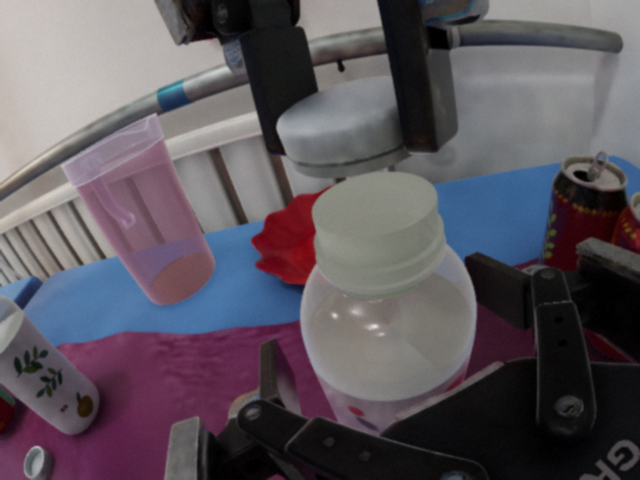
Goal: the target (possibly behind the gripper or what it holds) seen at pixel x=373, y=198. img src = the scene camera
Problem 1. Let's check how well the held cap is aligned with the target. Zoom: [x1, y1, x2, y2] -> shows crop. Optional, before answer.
[220, 60, 490, 330]
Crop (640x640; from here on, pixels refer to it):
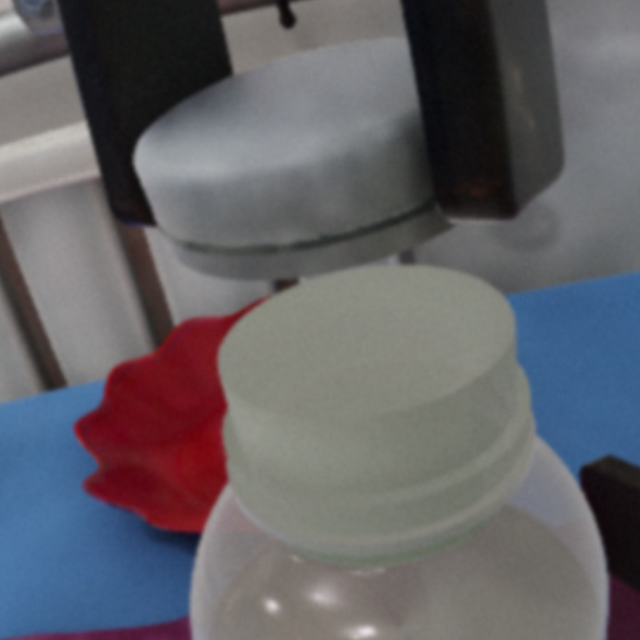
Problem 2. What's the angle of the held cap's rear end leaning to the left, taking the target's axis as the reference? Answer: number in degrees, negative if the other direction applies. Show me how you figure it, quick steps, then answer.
Leading end at (331, 186)
10 mm back along its center line: (307, 106)
If it were straight, that would be at (313, 102)
The difference has a component of 6.3 px to the left
At about 9.21 px/mm, that's 6.3 / 9.21 = 0.7 mm
Its rear end leans asin(0.7 / 10) = 4° that way, so its leading end points to the right
So: 4
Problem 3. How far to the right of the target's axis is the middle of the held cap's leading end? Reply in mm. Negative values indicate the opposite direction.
-0.5
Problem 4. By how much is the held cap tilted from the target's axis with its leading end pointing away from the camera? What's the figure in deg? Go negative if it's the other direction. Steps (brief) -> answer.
Leading end at (331, 186)
10 mm back along its center line: (307, 106)
If it were straight, that would be at (313, 102)
The difference has a component of 1.8 px nearer to the camera
At about 1.72 px/mm, that's 1.8 / 1.72 = 1.0 mm
Its rear end leans asin(1.0 / 10) = 6° that way, so its leading end points further from the camera
So: 6
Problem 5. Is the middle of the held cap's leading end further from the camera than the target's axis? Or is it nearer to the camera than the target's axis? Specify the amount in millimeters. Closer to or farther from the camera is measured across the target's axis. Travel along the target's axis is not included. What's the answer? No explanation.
5.9 mm further
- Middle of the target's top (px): (363, 329)
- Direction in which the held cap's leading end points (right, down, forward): [0.31, 0.72, 0.62]
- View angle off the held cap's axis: 67°
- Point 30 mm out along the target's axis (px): (311, 73)
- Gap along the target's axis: 15.8 mm
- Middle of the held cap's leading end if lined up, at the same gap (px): (339, 201)
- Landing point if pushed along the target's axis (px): (355, 307)
